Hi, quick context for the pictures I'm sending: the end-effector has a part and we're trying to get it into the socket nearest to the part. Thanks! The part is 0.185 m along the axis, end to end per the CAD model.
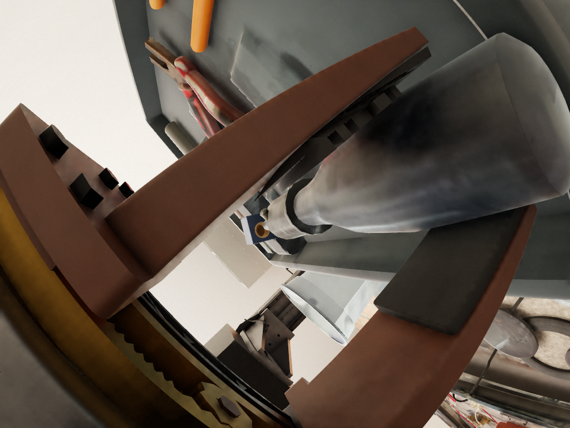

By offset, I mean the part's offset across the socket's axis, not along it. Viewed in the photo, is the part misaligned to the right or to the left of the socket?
Right

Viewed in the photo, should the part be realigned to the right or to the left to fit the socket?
Left

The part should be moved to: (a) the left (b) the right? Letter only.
a

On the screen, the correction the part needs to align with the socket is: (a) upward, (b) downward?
(b) downward

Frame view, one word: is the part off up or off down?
up

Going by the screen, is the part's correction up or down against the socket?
The correction is down on the screen.
